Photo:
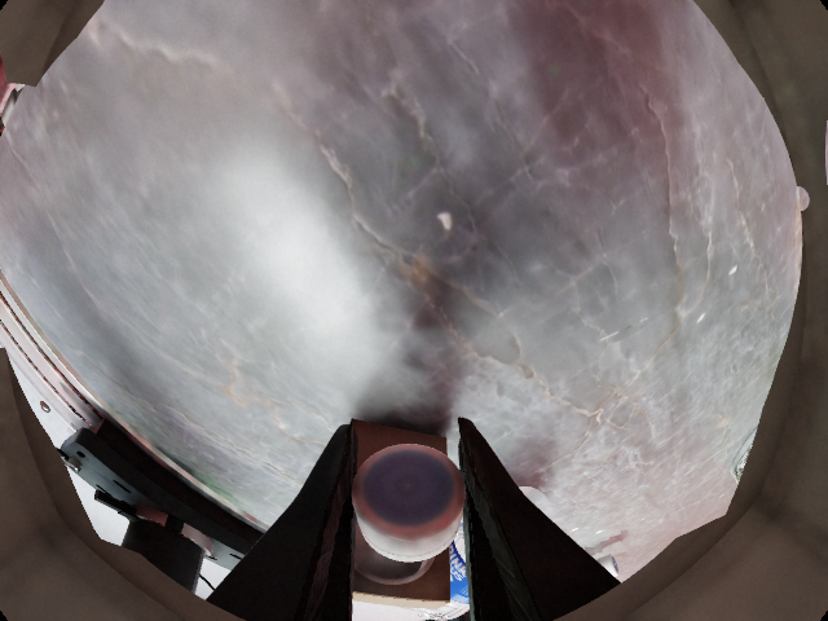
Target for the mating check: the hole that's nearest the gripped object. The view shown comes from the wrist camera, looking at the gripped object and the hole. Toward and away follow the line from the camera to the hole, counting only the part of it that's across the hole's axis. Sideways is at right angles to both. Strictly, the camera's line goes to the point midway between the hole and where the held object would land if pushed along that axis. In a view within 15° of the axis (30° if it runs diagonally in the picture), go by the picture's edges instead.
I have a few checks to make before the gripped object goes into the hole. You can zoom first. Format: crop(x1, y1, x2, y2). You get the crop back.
crop(300, 421, 500, 621)
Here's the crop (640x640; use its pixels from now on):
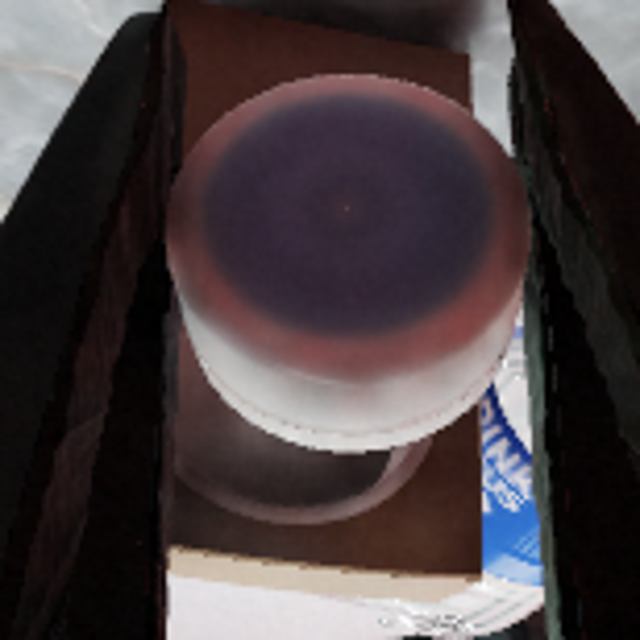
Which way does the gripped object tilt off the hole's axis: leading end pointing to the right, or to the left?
Right
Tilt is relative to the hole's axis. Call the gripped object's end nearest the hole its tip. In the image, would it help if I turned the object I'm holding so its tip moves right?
No
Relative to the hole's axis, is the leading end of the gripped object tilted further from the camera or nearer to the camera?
Further
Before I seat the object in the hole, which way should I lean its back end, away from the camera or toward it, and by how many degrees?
Away from the camera, by 8 degrees.
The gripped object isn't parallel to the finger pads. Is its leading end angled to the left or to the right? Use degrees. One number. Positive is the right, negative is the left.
+1
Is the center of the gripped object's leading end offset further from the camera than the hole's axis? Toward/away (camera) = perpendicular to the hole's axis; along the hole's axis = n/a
No
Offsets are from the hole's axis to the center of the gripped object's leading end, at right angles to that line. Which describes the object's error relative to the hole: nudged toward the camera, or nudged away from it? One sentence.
It's nudged toward the camera.
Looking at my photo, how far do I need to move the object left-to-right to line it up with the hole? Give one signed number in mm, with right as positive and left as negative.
-1 mm
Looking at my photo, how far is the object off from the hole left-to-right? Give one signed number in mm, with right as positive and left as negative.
+1 mm
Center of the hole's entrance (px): [288, 381]
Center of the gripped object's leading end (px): [351, 304]
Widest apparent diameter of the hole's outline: 278 px
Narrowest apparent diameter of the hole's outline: 238 px
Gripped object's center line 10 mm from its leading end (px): [349, 258]
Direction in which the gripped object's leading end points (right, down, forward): [0.01, 0.84, 0.54]
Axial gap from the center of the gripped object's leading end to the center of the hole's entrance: 27 mm
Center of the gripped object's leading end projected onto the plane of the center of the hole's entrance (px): [290, 397]
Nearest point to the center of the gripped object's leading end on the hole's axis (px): [349, 285]
